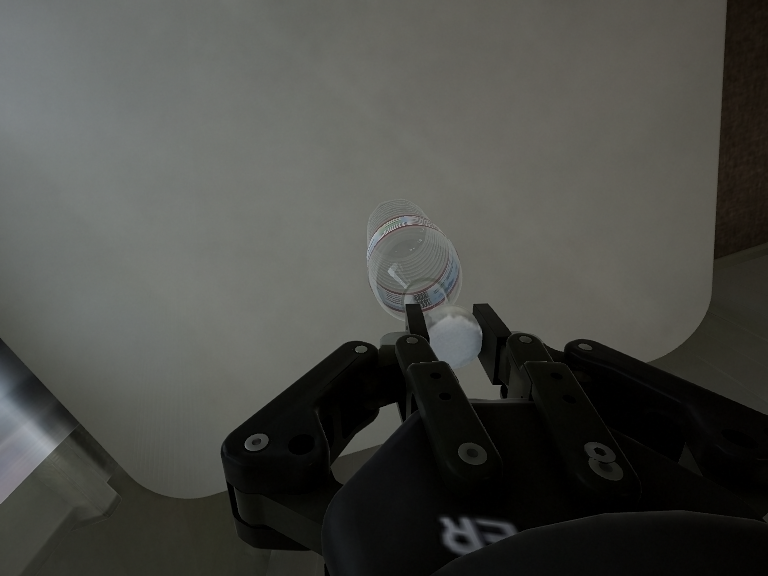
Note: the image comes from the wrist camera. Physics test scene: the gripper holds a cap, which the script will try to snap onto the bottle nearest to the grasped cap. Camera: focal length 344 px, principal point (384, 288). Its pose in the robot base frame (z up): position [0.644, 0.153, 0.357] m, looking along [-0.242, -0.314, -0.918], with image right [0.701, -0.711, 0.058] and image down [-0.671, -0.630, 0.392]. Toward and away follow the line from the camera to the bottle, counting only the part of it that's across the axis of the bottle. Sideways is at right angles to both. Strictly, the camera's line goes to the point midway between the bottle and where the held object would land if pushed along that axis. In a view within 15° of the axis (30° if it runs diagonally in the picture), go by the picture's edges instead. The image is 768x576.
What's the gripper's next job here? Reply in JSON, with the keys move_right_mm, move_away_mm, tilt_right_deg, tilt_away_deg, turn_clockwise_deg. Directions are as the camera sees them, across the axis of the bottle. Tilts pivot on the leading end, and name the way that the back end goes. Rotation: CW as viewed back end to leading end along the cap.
{"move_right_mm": -4.4, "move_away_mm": -2.3, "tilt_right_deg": 0, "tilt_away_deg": 6, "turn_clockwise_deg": 0}
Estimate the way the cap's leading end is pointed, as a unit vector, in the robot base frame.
[-0.04, -0.10, -0.99]
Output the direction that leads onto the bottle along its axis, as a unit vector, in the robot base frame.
[0.00, 0.00, -1.00]
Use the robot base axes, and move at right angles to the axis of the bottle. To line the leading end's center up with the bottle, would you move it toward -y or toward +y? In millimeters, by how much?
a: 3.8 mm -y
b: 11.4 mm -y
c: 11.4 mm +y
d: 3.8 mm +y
d
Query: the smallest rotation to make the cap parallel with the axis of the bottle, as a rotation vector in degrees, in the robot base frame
[6, -2, 0]
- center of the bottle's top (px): (428, 308)
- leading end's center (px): (447, 331)
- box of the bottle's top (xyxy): [407, 289, 449, 327]
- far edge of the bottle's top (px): (435, 325)
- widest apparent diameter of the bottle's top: 42 px
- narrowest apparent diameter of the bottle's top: 37 px
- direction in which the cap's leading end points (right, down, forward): [-0.01, -0.30, 0.95]
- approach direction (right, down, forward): [-0.06, -0.39, 0.92]
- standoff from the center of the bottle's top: 24.0 mm
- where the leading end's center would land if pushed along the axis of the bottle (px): (437, 309)
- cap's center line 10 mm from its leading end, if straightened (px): (453, 343)
